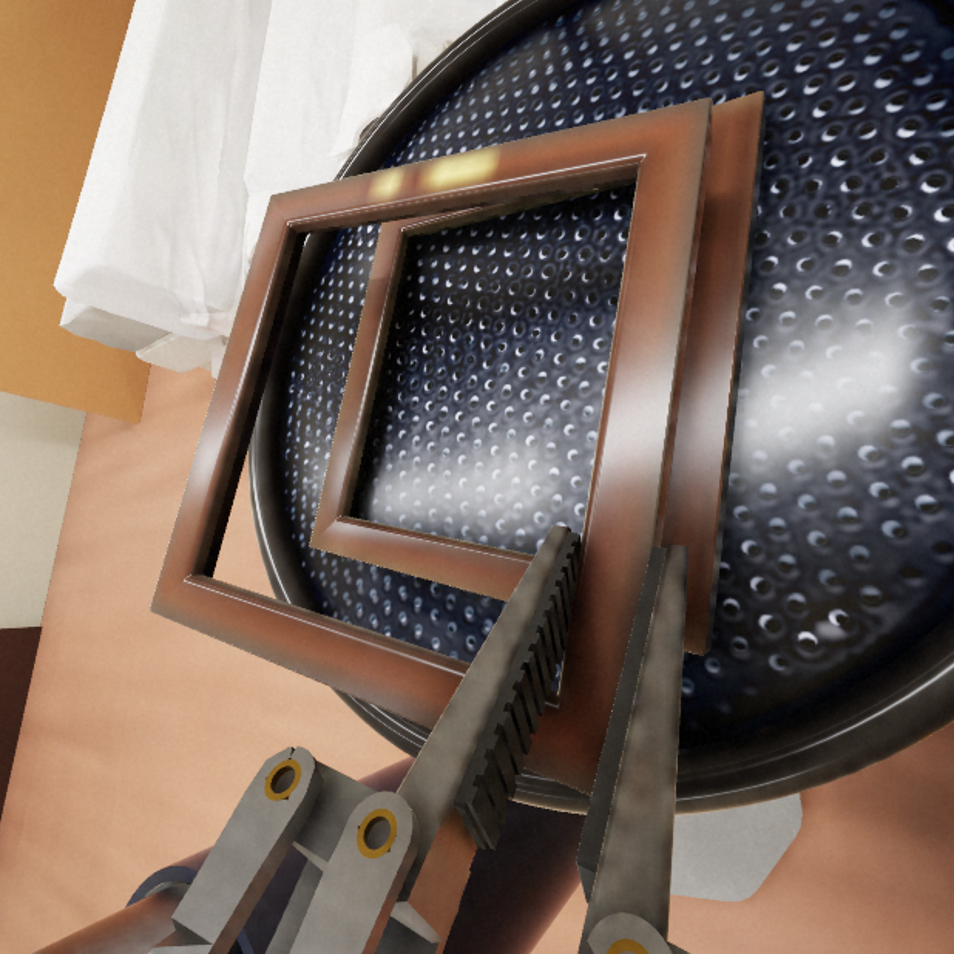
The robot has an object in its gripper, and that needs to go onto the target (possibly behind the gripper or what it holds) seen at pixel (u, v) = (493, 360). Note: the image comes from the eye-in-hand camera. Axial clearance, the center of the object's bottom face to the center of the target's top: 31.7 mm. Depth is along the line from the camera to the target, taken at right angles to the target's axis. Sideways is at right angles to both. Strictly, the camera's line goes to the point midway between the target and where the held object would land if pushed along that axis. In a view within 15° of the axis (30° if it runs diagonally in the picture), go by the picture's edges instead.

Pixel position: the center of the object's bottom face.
[409, 409]
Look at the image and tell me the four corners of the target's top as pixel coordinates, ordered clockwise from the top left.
[384, 205], [767, 86], [704, 658], [306, 547]
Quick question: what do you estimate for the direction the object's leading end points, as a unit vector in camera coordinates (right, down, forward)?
[0.42, 0.23, 0.88]
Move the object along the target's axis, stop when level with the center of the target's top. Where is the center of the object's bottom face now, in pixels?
[460, 432]
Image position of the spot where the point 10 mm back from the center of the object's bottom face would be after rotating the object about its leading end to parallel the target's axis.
[389, 400]
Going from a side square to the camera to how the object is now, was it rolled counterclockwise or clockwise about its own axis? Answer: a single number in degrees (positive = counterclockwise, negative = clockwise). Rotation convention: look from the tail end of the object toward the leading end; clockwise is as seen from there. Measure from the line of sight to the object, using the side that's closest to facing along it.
+21
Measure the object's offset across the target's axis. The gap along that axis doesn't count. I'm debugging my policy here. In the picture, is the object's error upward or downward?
Downward
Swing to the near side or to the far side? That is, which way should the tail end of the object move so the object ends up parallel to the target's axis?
Far side
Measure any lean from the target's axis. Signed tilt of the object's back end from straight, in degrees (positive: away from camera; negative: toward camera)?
-6°
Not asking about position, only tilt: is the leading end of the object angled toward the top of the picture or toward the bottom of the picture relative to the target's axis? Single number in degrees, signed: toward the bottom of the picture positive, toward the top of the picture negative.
+4
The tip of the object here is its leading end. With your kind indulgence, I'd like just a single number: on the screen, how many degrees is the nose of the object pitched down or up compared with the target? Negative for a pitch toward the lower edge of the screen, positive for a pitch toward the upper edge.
-4°
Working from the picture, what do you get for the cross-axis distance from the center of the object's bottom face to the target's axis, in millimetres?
32.2 mm
